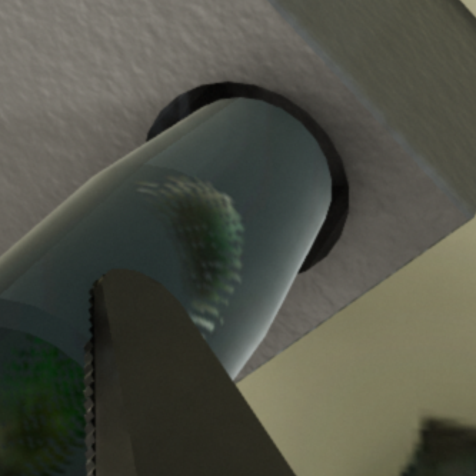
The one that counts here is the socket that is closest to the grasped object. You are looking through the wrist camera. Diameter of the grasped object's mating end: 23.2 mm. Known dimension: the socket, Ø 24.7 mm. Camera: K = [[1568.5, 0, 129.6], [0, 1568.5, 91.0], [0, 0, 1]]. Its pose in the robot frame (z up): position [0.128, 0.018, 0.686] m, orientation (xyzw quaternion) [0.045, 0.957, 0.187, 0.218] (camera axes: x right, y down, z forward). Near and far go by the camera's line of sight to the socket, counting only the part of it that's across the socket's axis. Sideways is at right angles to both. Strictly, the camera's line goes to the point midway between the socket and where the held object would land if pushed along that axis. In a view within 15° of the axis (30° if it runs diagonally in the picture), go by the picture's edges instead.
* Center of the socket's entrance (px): (243, 183)
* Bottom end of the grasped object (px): (250, 176)
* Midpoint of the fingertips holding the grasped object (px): (56, 349)
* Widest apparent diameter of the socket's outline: 221 px
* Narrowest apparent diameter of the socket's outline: 183 px
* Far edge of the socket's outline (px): (188, 252)
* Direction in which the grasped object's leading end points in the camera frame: [0.43, -0.35, 0.83]
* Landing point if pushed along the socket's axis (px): (260, 164)
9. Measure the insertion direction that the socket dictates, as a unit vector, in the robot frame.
[0.00, 0.00, -1.00]
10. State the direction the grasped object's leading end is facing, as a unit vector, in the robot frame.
[-0.03, 0.03, -1.00]
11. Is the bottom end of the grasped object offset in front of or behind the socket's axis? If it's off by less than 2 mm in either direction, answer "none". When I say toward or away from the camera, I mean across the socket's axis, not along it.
In front
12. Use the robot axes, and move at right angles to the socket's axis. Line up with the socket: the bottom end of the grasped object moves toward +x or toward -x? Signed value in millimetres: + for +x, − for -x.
+2.4
